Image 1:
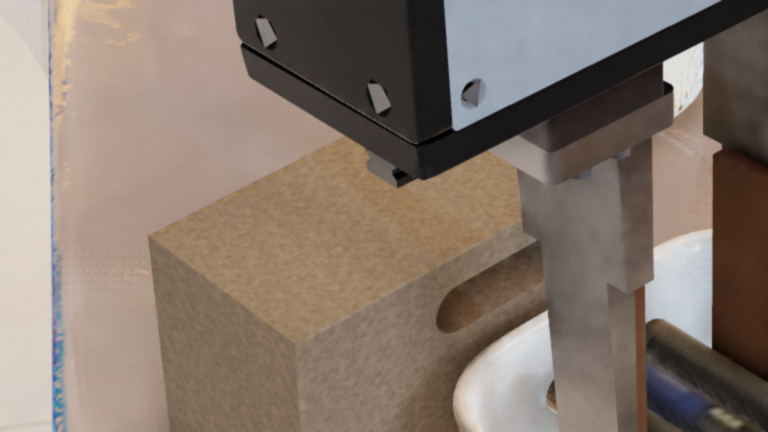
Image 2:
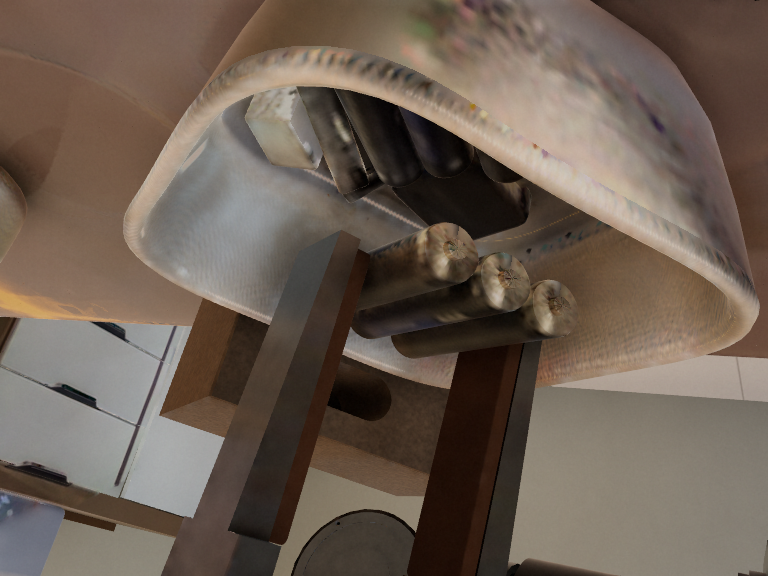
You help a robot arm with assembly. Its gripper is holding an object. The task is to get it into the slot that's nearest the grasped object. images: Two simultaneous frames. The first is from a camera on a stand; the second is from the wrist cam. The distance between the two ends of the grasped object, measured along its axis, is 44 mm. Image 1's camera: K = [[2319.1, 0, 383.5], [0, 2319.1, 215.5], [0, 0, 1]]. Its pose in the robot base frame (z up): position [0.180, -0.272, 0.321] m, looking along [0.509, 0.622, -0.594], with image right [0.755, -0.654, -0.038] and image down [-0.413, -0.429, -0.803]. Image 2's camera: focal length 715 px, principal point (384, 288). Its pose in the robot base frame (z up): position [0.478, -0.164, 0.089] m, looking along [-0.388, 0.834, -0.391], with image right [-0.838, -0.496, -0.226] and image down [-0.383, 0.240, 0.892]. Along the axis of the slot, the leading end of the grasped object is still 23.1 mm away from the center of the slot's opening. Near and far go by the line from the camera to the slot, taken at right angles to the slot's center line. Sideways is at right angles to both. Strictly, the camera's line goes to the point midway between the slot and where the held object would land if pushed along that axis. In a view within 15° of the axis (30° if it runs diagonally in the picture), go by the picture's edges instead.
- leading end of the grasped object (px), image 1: (606, 362)
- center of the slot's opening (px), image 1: (500, 283)
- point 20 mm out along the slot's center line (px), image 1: (574, 331)
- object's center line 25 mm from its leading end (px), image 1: (701, 422)
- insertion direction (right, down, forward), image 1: [-0.65, -0.43, 0.62]
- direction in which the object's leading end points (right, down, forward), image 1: [-0.62, -0.39, 0.68]
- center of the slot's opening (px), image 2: (330, 381)
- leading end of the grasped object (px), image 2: (367, 316)
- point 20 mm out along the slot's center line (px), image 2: (372, 368)
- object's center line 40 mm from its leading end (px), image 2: (493, 284)
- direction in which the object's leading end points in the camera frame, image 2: [-0.51, 0.16, 0.84]
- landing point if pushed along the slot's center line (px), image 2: (319, 337)
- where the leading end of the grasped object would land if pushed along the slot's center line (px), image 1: (521, 307)
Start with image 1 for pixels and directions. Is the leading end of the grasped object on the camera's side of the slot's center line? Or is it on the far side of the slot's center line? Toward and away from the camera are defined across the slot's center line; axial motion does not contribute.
far side
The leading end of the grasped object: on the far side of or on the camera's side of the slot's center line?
far side
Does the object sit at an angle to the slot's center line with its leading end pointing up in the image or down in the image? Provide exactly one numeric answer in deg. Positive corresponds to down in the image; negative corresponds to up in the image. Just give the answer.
1
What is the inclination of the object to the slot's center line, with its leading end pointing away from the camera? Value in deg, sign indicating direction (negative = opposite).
5
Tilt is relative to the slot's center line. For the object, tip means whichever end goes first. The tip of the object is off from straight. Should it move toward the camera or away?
toward
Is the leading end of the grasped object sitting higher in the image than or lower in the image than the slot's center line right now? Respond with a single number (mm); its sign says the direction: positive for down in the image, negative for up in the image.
2
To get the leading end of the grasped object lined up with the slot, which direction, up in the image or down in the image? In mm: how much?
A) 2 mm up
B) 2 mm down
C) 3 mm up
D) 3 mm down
A
